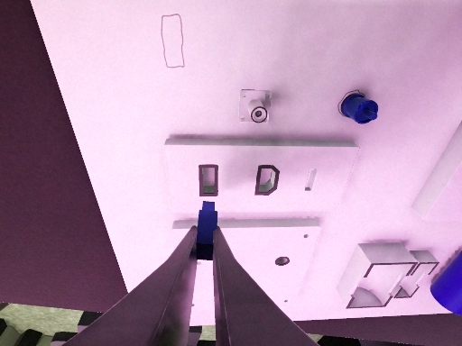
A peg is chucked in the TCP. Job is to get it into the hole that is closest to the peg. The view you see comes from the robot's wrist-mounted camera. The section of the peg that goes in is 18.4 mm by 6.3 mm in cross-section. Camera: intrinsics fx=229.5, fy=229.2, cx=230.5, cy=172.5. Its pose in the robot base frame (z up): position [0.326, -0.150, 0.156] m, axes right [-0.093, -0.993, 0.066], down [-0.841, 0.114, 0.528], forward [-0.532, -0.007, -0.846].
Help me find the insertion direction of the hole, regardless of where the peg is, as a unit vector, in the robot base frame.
[0.00, 0.00, -1.00]
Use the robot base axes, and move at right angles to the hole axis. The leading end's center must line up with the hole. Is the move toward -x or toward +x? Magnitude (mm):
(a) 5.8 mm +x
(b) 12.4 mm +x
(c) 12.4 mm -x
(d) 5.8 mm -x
a
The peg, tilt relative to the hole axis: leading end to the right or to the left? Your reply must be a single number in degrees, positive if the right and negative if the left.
1
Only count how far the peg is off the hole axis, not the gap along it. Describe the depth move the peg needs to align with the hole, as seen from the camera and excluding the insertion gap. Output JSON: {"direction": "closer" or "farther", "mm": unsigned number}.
{"direction": "closer", "mm": 5.9}
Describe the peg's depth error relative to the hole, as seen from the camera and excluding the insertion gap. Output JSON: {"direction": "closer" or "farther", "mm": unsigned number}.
{"direction": "farther", "mm": 5.9}
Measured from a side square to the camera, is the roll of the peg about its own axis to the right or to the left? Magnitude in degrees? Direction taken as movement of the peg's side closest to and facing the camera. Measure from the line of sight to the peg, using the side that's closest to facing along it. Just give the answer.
3° right
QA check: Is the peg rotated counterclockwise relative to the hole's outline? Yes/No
No
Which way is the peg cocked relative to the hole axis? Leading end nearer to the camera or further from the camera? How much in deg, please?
5° further
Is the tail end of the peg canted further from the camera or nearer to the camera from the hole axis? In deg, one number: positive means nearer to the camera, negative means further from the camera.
5
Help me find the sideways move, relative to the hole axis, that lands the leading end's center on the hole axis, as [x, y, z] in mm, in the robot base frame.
[5.8, -1.3, 0.0]
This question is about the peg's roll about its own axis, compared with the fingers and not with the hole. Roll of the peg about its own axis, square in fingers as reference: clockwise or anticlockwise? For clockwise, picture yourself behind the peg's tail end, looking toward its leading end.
clockwise
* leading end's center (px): (207, 215)
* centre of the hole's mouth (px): (208, 181)
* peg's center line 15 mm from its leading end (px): (206, 234)
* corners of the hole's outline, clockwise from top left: (202, 167), (214, 167), (214, 193), (202, 193)
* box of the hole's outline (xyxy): [202, 167, 214, 193]
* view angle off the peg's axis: 37°
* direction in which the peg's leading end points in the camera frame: [-0.06, -0.45, 0.89]
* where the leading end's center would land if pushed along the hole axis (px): (207, 188)
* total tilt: 5°
